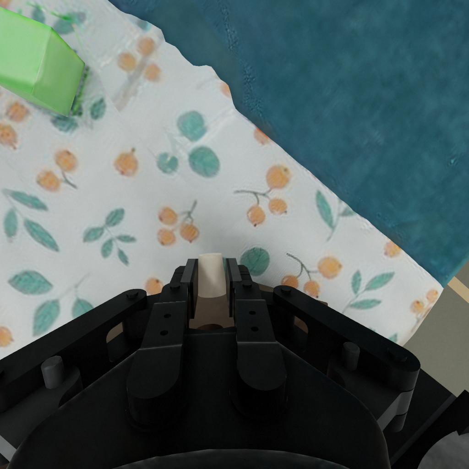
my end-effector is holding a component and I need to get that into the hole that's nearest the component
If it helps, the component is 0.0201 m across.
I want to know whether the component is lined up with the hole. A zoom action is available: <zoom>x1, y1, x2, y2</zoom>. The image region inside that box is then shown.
<zoom>170, 240, 290, 360</zoom>
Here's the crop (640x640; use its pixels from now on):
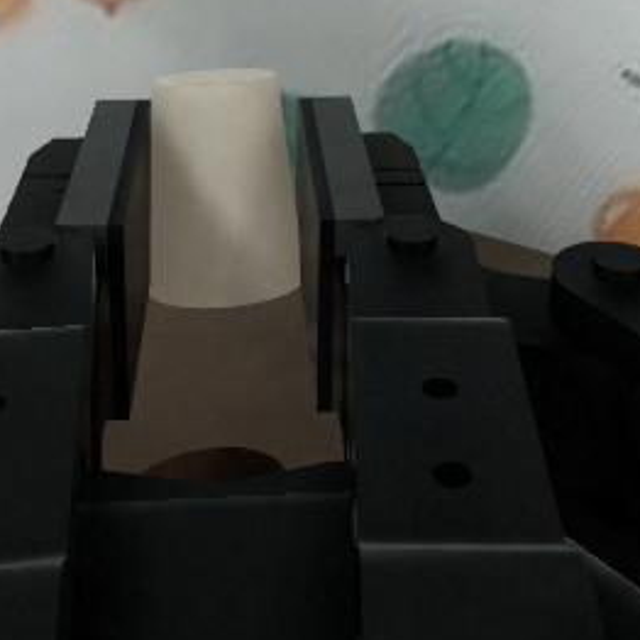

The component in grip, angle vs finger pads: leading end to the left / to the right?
right

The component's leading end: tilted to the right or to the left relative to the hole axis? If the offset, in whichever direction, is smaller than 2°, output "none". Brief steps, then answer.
Leading end at (226, 284)
20 mm back along its center line: (217, 128)
If it were straight, that would be at (207, 132)
The difference has a component of 10.5 px to the right
At about 7.99 px/mm, that's 10.5 / 7.99 = 1.3 mm
Its rear end leans asin(1.3 / 20) = 4° that way, so its leading end points to the left
Answer: left

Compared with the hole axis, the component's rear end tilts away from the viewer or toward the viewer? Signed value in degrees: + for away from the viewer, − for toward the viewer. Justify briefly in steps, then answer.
If it were straight, the component would be seen about 69° from end-on
It's seen about 74° from end-on
Its rear end leans 74 - 69 = 5° away from the viewer, so its leading end points toward the viewer
Answer: 5

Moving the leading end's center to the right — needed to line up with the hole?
no
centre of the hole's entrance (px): (203, 491)
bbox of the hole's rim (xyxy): [117, 447, 287, 541]
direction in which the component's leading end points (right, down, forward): [0.06, 1.00, 0.03]
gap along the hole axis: 27.0 mm
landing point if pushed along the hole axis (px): (251, 483)
